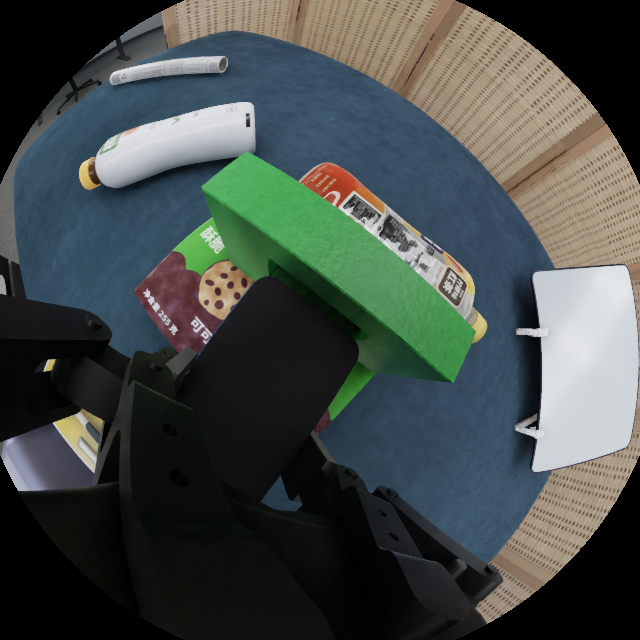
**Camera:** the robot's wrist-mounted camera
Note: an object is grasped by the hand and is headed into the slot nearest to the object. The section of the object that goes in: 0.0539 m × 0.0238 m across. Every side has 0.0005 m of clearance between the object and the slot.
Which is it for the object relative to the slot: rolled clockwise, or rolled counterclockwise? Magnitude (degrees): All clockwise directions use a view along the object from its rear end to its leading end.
clockwise, 13°
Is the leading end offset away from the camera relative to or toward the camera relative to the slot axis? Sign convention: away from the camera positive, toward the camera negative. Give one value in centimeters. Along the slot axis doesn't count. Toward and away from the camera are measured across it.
-0.34
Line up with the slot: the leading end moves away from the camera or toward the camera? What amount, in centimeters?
away, 0.34 cm
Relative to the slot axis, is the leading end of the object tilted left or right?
left
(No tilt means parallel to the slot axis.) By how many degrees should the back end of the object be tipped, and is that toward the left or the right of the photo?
2°, toward the left.
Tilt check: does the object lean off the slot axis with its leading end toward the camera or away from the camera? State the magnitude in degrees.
away, 1°
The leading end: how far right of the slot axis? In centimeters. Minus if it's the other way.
0.04
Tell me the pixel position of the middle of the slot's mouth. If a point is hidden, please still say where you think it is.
(315, 303)
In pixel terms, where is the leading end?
(311, 310)
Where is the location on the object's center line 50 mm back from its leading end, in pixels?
(244, 406)
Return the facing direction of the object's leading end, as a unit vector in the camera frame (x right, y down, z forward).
[0.55, -0.80, 0.24]
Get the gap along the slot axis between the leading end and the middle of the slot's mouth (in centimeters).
0.43 cm
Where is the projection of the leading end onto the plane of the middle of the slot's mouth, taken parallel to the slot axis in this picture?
(317, 302)
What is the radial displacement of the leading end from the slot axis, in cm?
0.35 cm
